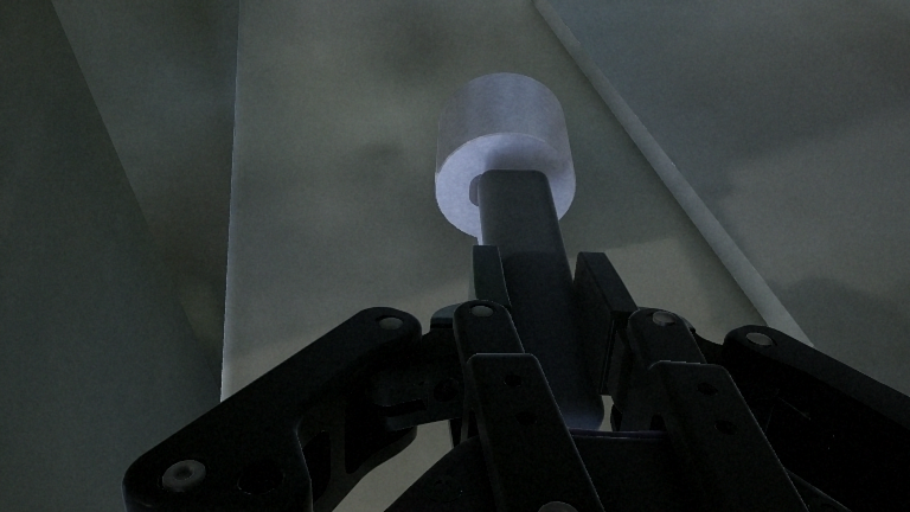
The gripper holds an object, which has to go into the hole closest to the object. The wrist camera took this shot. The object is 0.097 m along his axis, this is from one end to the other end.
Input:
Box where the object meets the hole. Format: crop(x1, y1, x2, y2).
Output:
crop(380, 100, 710, 430)
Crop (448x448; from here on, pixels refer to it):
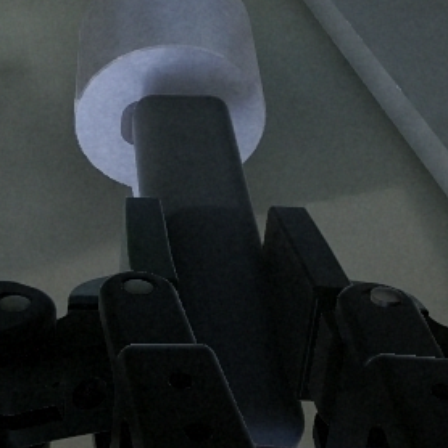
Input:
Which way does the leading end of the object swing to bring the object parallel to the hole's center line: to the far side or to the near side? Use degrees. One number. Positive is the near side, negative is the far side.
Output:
1
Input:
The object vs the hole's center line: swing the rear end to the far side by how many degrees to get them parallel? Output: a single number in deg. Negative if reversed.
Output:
1
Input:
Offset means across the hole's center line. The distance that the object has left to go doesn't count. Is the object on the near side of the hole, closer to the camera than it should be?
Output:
Yes
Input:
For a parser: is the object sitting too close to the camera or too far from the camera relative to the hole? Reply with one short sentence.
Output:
It is too close to the camera.
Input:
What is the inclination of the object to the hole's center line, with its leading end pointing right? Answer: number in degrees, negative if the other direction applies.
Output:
-4
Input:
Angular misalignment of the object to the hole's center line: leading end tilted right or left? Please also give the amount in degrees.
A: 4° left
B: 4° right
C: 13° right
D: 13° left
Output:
A
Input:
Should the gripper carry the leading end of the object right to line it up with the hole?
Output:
no
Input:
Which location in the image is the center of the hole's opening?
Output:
(169, 125)
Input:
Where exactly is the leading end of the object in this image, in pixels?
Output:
(178, 108)
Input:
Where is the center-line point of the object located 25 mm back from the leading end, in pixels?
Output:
(189, 174)
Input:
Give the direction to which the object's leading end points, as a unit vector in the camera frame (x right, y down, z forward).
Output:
[-0.04, -0.70, 0.71]
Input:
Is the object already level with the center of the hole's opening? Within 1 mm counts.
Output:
no
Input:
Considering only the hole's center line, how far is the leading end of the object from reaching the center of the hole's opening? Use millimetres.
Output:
7.5 mm
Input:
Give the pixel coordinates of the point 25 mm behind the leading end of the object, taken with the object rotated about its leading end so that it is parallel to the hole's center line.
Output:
(183, 177)
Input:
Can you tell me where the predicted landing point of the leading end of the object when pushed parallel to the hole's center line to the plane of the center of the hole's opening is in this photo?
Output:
(177, 90)
